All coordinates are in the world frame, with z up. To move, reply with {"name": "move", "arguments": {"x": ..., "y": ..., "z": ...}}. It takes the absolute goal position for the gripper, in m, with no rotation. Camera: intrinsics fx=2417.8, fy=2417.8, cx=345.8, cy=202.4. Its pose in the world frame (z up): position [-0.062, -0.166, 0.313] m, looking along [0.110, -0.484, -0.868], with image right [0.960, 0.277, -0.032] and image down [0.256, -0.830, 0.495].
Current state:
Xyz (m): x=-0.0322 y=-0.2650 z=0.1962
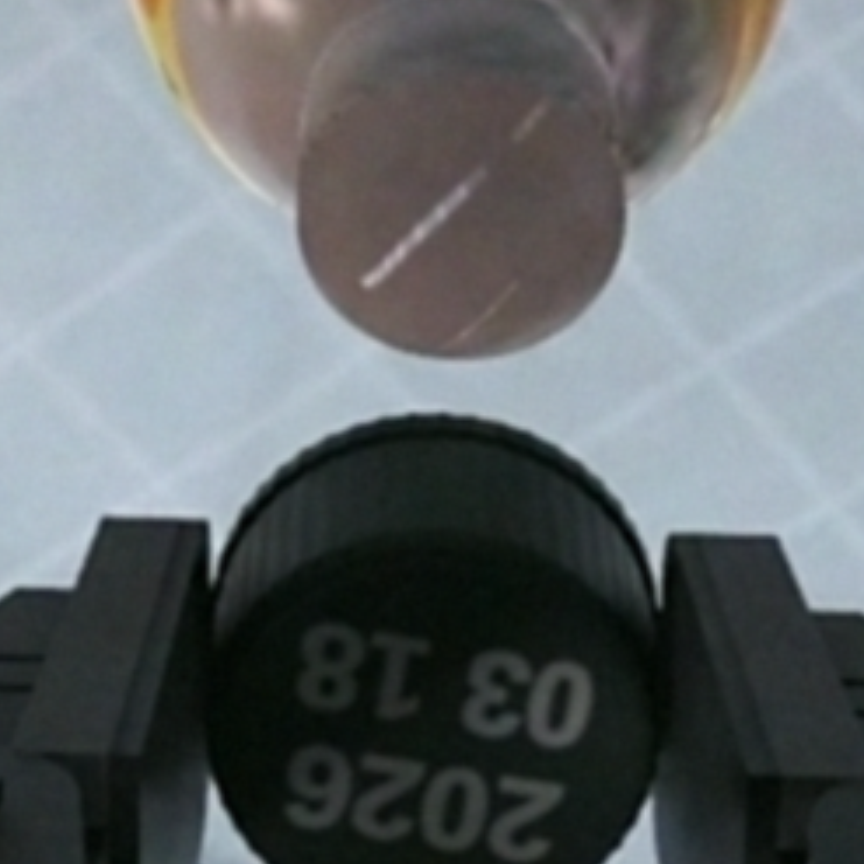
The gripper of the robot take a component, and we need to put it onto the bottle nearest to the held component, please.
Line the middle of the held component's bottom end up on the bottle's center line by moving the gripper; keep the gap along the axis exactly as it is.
{"name": "move", "arguments": {"x": -0.0347, "y": -0.2501, "z": 0.1962}}
